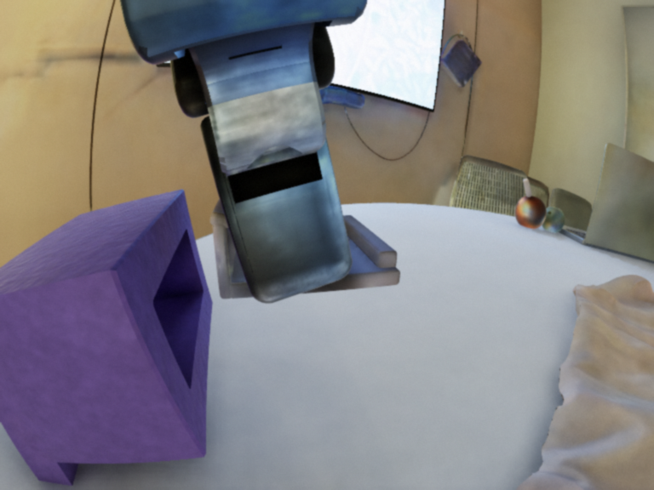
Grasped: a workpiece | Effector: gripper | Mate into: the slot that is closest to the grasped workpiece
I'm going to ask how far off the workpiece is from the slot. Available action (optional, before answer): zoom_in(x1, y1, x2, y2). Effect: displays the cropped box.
zoom_in(40, 140, 390, 490)
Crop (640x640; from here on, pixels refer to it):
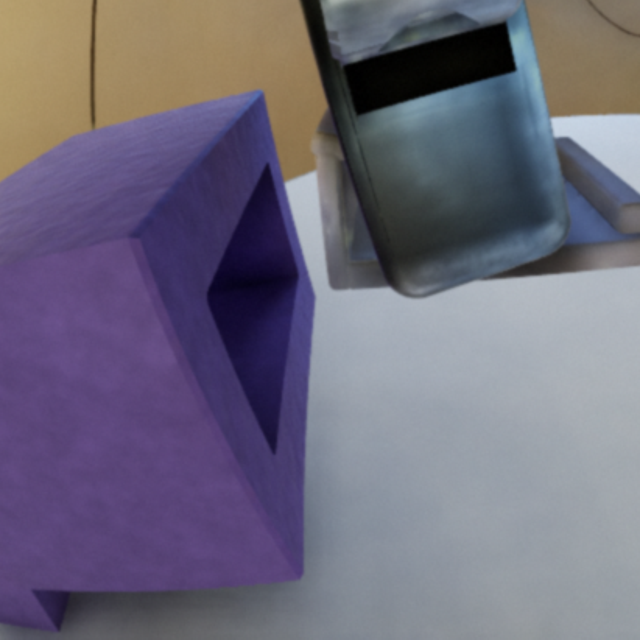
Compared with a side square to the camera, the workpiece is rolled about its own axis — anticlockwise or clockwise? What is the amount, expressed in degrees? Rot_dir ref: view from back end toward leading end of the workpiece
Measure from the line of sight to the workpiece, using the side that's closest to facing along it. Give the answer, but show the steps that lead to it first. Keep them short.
Across its leading end, its midline runs from (327, 98) to (337, 226)
Square to the camera, that would run from (329, 98) to (335, 231)
So it's rolled about 16° anticlockwise
=> 16° anticlockwise
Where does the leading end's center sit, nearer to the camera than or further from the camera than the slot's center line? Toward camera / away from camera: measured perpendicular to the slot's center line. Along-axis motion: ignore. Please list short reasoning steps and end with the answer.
Leading end at (331, 164), slot at (266, 282)
Gap along the axis ≈ 10.5 mm
Pushed straight in, it lands at (264, 178)
Its miss has a component of 18.5 px further from the camera
Scale that way ≈ 1.6 px/mm
Offset = 18.5 / 1.6 = 11.6 mm
=> Further
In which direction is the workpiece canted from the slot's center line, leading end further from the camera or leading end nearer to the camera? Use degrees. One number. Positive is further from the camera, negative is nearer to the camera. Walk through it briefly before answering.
If it were straight, the workpiece would be seen about 84° from end-on
It's seen about 84° from end-on
Its back end leans 84 - 84 = 0°
=> 0
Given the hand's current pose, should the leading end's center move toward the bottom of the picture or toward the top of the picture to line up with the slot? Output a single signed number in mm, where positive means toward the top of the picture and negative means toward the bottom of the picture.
-14.0
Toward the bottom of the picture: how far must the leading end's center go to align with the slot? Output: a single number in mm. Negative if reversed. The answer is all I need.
14.0
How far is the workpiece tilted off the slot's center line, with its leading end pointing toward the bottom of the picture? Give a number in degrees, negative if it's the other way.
-8
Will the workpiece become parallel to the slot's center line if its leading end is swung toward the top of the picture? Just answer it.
No
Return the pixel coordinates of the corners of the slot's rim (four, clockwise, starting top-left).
(268, 160), (299, 274), (275, 458), (205, 296)
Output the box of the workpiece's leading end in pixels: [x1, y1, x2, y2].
[308, 78, 345, 294]
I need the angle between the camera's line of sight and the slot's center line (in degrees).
76
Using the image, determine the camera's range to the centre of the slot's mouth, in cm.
7.9 cm
